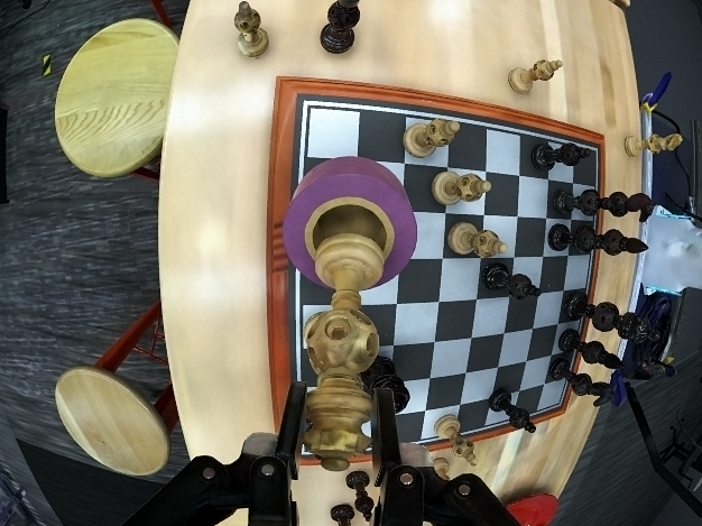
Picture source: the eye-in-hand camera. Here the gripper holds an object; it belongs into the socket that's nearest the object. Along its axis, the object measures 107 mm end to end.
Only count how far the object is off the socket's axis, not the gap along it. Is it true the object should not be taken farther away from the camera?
Yes

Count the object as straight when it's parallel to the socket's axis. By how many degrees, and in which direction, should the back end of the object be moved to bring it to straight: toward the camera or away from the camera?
15°, toward the camera

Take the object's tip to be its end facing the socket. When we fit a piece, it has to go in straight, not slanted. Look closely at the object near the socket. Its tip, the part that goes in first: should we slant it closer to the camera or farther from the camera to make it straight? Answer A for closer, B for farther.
B

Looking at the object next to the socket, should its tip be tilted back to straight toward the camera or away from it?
Its tip should be tilted back away from the camera.
